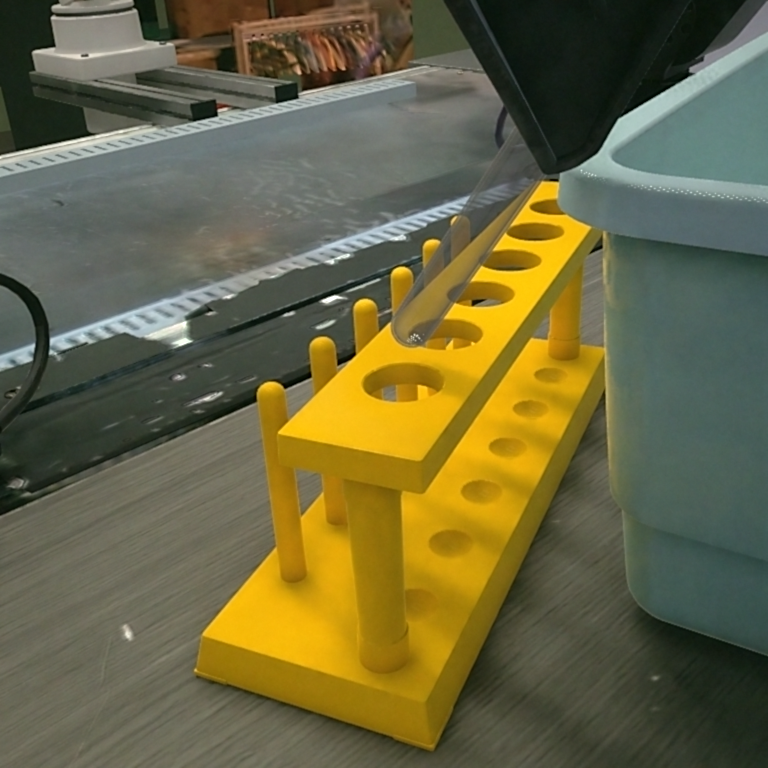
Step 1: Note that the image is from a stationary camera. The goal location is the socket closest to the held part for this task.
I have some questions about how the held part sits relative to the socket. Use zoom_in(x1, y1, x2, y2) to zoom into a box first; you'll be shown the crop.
zoom_in(250, 200, 540, 490)
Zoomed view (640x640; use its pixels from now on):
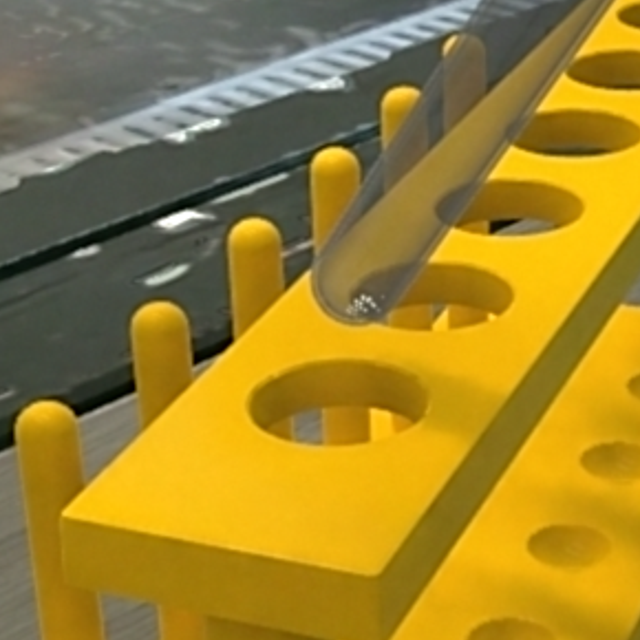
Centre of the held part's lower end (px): [336, 309]
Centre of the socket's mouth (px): [338, 400]
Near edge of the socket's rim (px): [340, 444]
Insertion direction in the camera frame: [0.05, 0.88, 0.47]
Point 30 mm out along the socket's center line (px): [326, 166]
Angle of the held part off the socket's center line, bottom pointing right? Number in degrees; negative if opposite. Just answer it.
-28
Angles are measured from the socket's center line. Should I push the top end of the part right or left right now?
Left
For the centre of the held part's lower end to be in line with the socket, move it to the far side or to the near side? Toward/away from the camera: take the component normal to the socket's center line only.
Near side
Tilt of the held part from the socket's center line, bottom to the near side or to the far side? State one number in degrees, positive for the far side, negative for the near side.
21
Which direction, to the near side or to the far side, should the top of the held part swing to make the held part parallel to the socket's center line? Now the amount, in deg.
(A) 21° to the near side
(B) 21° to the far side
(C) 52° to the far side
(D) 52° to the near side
B
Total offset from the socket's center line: 10.3 mm
